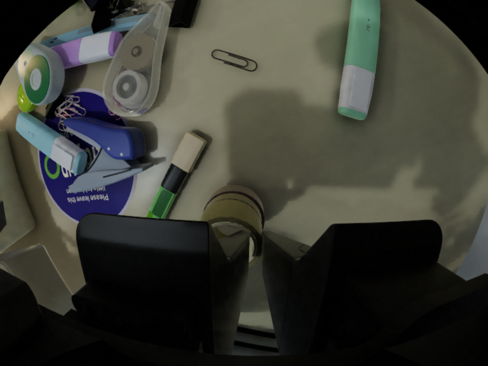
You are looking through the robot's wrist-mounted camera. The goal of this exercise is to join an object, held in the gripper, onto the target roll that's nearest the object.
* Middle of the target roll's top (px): (230,228)
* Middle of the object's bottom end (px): (230,227)
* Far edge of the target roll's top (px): (225,254)
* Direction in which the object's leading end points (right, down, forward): [0.03, -0.37, 0.93]
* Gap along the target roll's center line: 15 mm
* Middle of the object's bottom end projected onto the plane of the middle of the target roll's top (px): (232,216)
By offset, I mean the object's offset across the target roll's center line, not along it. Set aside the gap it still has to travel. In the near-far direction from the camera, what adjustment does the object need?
Move it farther from the camera.
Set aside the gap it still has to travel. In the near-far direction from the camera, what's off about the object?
It's too near the camera.
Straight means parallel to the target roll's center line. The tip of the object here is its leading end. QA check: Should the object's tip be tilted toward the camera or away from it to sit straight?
The tip should be tilted 6.8° away from the camera.
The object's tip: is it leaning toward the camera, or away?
toward
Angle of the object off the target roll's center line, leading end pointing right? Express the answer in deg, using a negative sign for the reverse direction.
-1.3
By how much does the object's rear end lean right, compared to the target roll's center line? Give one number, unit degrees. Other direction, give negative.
+1.3
